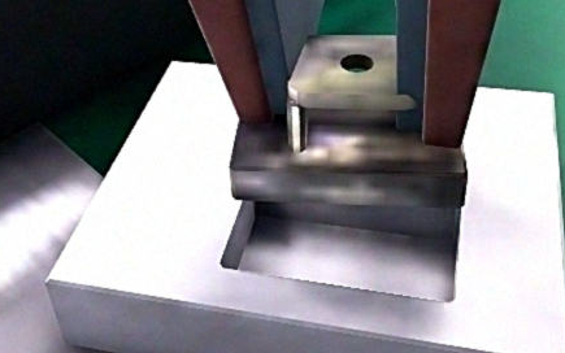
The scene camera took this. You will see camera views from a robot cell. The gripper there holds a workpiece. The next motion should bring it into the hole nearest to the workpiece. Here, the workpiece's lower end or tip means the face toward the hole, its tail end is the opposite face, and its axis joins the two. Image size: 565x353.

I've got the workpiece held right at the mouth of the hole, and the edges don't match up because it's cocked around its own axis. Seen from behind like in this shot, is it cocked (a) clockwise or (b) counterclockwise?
b

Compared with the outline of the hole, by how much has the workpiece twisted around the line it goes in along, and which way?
Anticlockwise, 8°.

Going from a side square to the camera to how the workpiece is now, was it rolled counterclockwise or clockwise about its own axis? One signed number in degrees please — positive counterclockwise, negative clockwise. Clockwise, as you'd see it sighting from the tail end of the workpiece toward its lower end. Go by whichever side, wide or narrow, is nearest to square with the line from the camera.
-1

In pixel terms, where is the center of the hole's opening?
(343, 232)

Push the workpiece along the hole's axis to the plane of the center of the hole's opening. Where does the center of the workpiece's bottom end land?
(347, 220)

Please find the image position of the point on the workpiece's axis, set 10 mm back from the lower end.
(347, 95)

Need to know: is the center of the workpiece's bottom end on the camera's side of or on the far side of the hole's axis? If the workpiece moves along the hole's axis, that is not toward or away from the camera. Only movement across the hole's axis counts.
far side

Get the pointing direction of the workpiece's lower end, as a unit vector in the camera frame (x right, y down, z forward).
[0.07, 0.82, 0.57]

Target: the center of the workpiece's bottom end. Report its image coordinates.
(346, 160)

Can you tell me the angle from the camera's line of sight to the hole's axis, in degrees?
44

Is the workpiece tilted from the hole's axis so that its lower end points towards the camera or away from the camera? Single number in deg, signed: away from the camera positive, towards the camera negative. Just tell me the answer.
-1

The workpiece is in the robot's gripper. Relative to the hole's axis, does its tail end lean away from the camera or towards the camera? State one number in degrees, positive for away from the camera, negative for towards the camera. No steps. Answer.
+1

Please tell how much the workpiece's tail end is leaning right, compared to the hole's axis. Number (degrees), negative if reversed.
+1

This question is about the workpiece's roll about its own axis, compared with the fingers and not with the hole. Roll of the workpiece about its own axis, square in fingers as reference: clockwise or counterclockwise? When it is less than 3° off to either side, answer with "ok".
counterclockwise

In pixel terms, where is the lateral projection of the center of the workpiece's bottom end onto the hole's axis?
(342, 172)

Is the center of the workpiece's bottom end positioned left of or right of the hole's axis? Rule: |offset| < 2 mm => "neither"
neither

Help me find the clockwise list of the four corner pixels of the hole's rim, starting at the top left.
(252, 174), (461, 199), (455, 303), (218, 267)

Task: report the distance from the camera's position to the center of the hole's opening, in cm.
10.6 cm
